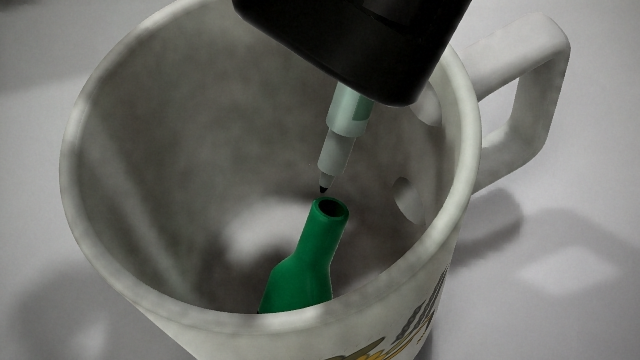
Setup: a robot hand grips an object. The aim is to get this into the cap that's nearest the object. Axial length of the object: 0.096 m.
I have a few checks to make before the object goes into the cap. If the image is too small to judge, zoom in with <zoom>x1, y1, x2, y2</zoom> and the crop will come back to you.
<zoom>240, 100, 380, 240</zoom>
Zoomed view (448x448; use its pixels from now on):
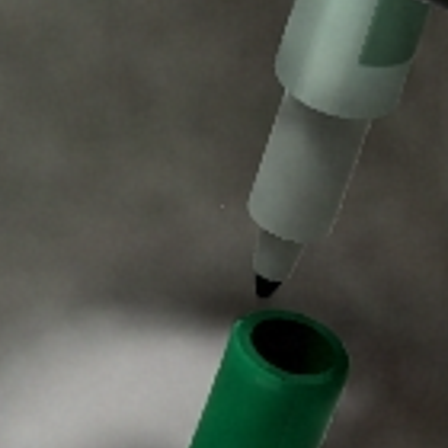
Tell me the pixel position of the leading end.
[261, 297]
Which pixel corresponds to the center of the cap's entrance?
[293, 346]
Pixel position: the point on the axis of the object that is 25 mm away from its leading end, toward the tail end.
[350, 43]
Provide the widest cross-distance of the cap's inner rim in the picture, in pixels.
89 px
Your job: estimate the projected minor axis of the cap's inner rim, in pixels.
51 px
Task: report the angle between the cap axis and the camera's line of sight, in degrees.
55 deg
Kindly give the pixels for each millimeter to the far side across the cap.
7.1
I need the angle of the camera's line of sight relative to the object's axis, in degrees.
54 deg
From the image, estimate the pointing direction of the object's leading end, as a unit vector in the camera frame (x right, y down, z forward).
[-0.26, 0.77, 0.57]
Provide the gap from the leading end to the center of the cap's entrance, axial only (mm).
4 mm
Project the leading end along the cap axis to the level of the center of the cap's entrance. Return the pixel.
[246, 339]
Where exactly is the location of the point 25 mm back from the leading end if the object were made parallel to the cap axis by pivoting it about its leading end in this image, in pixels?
[355, 41]
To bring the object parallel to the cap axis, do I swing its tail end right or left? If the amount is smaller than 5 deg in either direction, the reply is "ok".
ok
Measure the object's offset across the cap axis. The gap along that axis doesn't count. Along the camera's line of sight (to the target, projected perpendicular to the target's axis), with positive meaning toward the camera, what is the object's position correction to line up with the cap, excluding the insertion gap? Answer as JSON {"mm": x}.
{"mm": -1}
